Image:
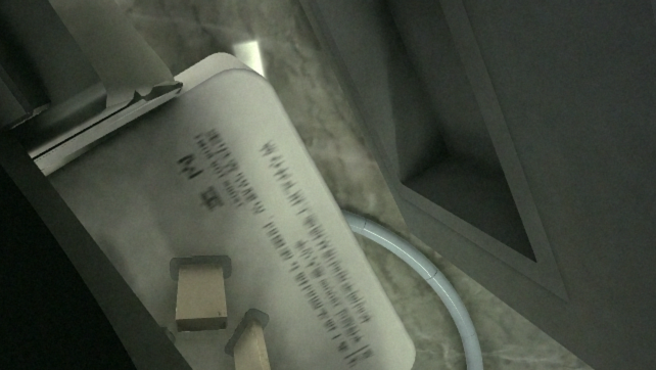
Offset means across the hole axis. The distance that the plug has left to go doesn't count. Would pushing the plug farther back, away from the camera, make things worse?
No
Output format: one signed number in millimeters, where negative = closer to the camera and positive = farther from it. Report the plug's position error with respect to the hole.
-7.3
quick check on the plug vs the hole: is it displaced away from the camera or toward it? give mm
toward the camera, 7.3 mm
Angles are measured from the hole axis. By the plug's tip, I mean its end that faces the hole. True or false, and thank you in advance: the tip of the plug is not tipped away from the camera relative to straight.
True
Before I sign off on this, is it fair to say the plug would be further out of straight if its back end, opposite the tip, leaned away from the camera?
Yes
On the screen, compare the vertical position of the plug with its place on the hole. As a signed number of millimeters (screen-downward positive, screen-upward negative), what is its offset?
+4.0 mm
